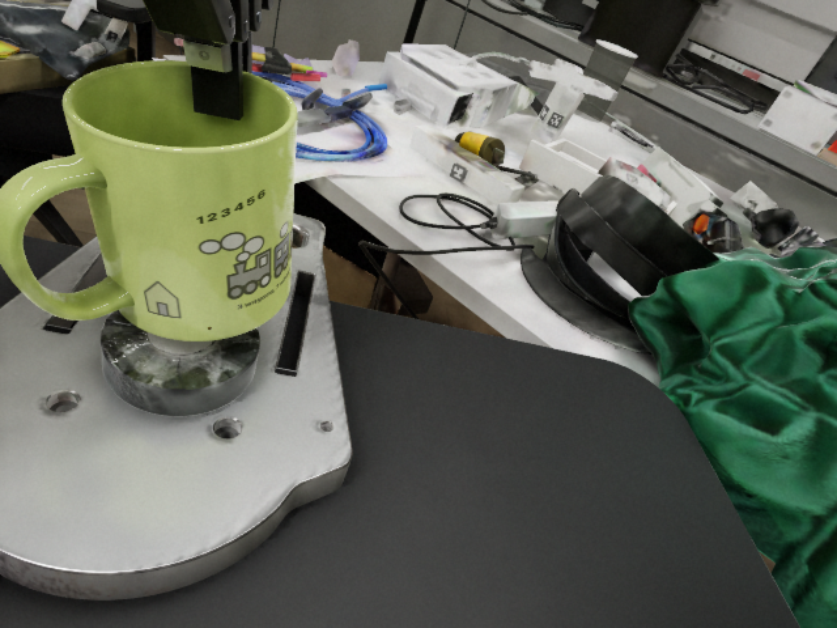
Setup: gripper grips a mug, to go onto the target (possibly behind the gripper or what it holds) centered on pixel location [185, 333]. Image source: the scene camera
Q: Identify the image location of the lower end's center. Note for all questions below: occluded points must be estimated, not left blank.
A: (205,284)
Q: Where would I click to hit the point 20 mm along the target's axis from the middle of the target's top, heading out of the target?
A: (188,301)
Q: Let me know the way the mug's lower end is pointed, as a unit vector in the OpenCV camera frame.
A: [-0.17, 0.74, 0.65]
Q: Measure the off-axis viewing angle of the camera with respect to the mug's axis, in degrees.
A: 50.5
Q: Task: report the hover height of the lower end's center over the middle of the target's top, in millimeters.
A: 11
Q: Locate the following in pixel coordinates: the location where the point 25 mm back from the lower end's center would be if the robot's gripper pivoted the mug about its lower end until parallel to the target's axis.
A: (209,244)
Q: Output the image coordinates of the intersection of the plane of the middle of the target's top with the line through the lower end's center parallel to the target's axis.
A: (204,300)
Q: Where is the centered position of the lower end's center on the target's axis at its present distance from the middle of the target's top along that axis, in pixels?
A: (187,316)
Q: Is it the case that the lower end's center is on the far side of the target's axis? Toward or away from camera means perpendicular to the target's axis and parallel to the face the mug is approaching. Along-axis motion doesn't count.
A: Yes
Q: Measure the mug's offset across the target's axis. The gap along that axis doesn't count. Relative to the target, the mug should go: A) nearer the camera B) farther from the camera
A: A
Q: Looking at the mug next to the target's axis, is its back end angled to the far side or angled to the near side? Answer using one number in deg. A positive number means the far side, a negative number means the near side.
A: -2.0
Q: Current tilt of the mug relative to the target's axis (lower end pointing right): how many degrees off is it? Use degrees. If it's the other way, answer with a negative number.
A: 8.0
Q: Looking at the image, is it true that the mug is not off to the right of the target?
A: No
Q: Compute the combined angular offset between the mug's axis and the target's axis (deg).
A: 8.2
